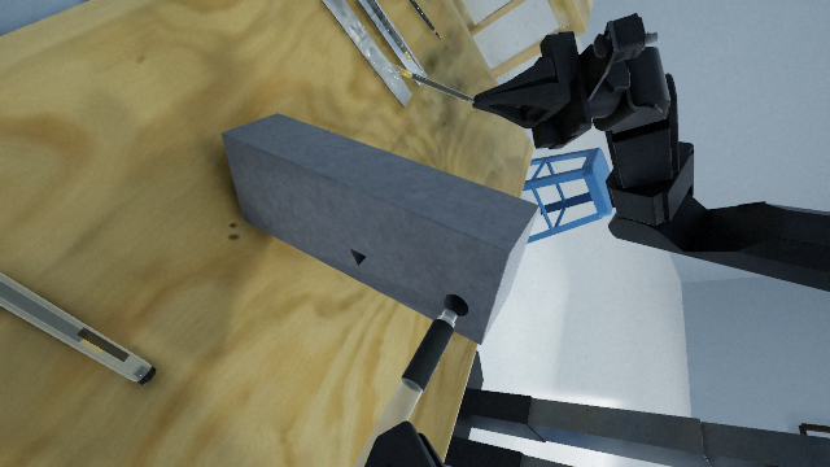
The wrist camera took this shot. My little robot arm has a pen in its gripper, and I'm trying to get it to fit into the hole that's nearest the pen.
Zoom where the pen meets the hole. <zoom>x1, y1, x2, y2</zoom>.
<zoom>390, 290, 520, 420</zoom>
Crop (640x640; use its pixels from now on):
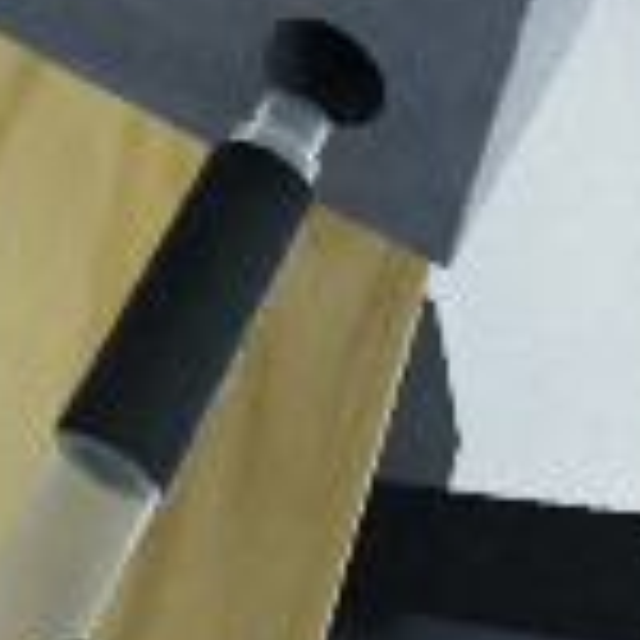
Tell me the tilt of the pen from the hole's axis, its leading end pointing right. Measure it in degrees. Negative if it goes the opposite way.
-6
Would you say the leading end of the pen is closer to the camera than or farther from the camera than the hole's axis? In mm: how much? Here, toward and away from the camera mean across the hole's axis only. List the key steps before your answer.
Leading end at [296, 114], hole at [322, 72]
Gap along the axis ≈ 1.3 mm
Pushed straight in, it lands at [302, 105]
Its miss has a component of 38.4 px farther from the camera
Scale that way ≈ 6.82 px/mm
Offset = 38.4 / 6.82 = 5.6 mm
=> 5.6 mm farther
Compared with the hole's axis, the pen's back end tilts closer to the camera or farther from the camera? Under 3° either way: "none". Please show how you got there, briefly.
If it were straight, the pen would be seen about 52° from end-on
It's seen about 62° from end-on
Its back end leans 62 - 52 = 10° farther from the camera, so its leading end points closer to the camera
=> farther
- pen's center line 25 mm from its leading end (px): [174, 342]
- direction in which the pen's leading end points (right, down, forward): [0.48, -0.66, 0.59]
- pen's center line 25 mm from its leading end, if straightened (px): [163, 307]
